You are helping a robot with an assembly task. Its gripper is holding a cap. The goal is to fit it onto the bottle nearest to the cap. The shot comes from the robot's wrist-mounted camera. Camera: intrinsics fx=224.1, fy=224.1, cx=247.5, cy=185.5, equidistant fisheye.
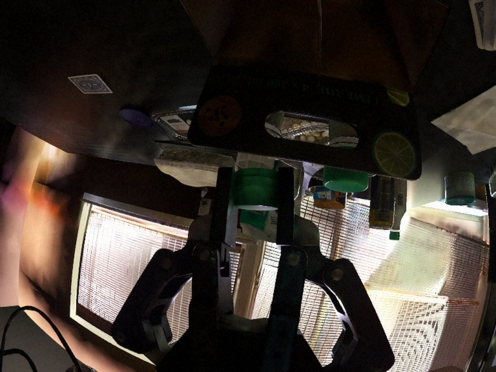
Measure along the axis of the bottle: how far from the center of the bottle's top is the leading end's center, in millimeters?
3.5 mm

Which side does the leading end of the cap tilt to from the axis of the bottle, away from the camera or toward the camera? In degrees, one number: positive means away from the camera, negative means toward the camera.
-1

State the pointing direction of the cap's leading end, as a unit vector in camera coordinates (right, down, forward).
[0.05, -0.98, 0.21]

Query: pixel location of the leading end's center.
(258, 174)

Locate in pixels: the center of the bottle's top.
(254, 166)

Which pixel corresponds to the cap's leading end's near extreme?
(259, 167)

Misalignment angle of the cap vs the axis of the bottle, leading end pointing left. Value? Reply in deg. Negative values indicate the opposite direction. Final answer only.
8

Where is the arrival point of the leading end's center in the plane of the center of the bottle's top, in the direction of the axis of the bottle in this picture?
(259, 168)

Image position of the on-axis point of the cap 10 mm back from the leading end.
(257, 192)

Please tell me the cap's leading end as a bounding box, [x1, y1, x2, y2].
[234, 167, 281, 179]

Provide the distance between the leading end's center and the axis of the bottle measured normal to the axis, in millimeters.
3.4
